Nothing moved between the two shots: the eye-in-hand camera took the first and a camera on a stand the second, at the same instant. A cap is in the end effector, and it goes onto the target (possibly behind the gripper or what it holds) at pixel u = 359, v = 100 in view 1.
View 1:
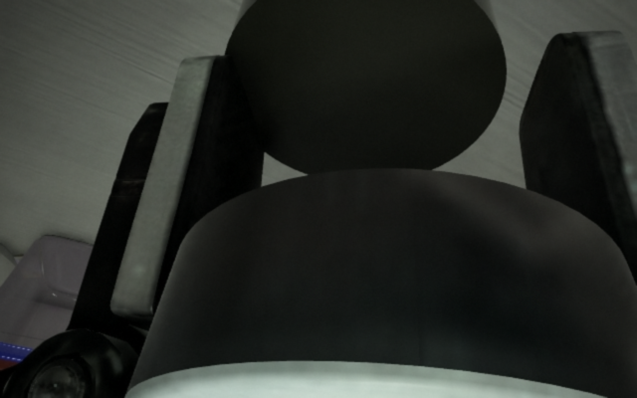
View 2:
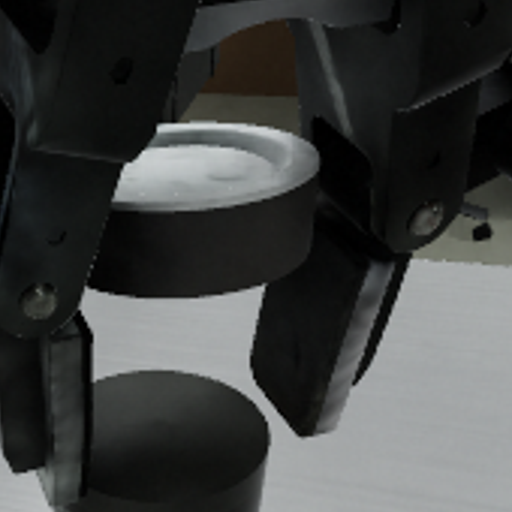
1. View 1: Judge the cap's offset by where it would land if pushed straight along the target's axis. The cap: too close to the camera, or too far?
Too close
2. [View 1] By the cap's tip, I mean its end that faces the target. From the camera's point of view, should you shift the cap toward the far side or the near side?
The far side
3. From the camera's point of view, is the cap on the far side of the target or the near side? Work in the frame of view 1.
The near side
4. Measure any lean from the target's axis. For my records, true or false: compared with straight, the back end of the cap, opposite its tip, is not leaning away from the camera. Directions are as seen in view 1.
True
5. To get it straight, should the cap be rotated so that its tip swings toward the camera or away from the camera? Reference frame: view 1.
Toward the camera
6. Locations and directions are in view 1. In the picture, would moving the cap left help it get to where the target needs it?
Yes
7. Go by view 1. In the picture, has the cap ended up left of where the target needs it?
No
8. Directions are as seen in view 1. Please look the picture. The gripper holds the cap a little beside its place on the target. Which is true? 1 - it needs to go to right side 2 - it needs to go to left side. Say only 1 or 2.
2
